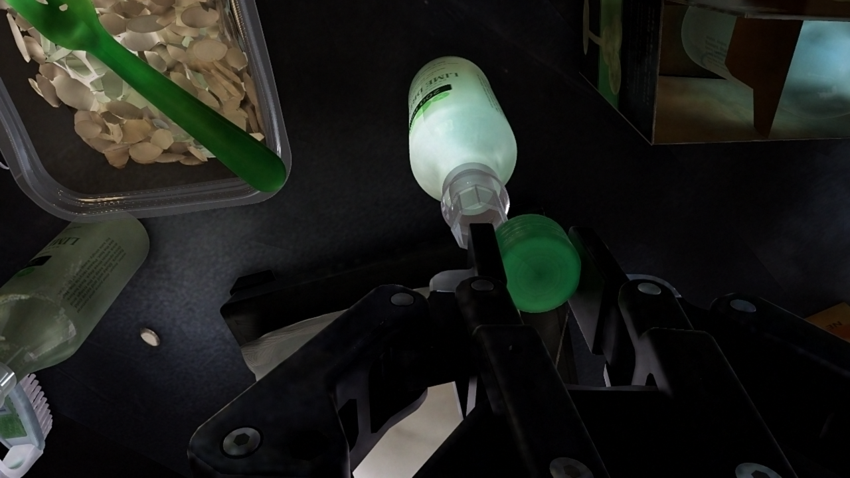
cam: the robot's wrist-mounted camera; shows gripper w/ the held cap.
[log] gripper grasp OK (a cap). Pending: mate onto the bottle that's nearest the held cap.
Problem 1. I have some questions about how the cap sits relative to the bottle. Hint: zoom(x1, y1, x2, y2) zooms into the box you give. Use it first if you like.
zoom(430, 120, 660, 350)
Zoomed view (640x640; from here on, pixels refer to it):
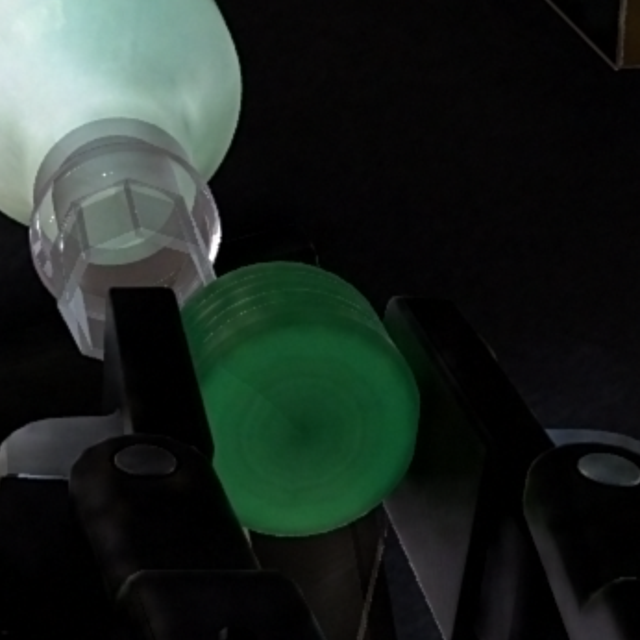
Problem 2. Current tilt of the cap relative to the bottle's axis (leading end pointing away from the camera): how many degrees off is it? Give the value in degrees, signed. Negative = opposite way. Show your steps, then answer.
Leading end at (269, 364)
10 mm back along its center line: (286, 400)
If it were straight, that would be at (287, 414)
The difference has a component of 13.2 px closer to the camera
At about 7.76 px/mm, that's 13.2 / 7.76 = 1.7 mm
Its back end leans asin(1.7 / 10) = 10° that way, so its leading end points farther from the camera
So: 10
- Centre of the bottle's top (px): (140, 301)
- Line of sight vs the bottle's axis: 30°
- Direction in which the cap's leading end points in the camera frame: [0.00, -0.35, 0.93]
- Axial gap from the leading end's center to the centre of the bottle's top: 20.4 mm
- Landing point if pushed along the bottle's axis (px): (237, 277)
